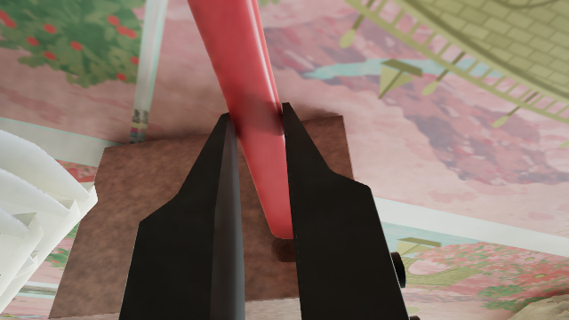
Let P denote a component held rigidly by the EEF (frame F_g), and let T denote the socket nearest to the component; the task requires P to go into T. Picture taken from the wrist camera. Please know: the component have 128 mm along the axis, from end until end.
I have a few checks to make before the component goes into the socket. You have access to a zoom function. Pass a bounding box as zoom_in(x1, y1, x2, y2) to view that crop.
zoom_in(230, 160, 370, 300)
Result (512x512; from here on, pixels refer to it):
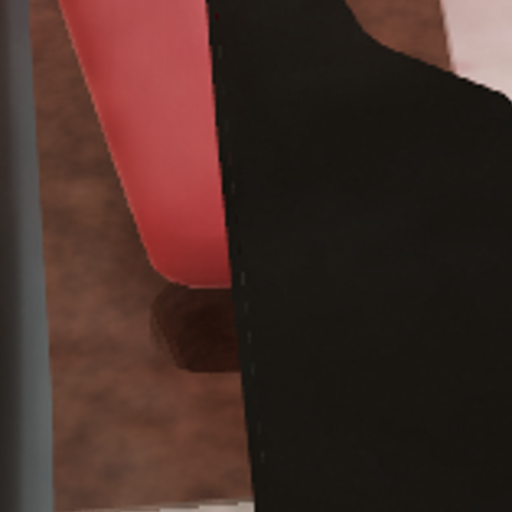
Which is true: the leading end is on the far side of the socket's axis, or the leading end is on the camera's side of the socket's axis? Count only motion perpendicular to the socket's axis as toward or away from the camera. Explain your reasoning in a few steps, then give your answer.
Leading end at (231, 276), socket at (248, 315)
Gap along the axis ≈ 1.5 mm
Pushed straight in, it lands at (233, 283)
Its miss has a component of 35.6 px away from the camera
Scale that way ≈ 9.2 px/mm
Offset = 35.6 / 9.2 = 3.9 mm
=> far side
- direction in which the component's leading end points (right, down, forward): [0.15, 0.60, 0.79]
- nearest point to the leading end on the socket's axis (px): (245, 309)
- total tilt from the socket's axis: 1°
